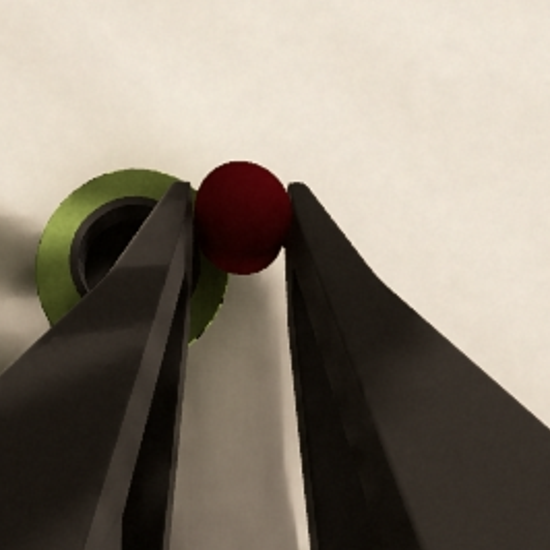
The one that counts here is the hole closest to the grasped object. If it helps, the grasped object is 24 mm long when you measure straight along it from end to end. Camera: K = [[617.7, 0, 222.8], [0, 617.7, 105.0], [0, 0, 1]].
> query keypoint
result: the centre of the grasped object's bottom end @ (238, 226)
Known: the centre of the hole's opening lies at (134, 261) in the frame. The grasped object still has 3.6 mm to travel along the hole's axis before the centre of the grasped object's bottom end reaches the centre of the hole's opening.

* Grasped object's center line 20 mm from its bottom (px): (252, 212)
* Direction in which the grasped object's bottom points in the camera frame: [-0.08, 0.30, 0.95]
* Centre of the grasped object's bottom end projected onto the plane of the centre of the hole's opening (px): (236, 230)
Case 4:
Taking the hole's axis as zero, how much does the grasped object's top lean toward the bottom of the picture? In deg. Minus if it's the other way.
+4.4
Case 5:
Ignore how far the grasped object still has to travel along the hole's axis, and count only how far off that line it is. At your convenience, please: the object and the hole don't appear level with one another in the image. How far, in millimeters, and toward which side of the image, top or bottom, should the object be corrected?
Toward the bottom, 6 mm
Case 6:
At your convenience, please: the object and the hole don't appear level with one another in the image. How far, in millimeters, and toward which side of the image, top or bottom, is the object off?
Toward the top, 6 mm
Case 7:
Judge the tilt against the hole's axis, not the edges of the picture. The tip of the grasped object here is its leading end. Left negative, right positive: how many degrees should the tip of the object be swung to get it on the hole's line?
-2.3°
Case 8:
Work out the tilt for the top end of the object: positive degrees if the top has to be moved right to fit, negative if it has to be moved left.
+2.3°
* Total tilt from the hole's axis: 5.0 degrees
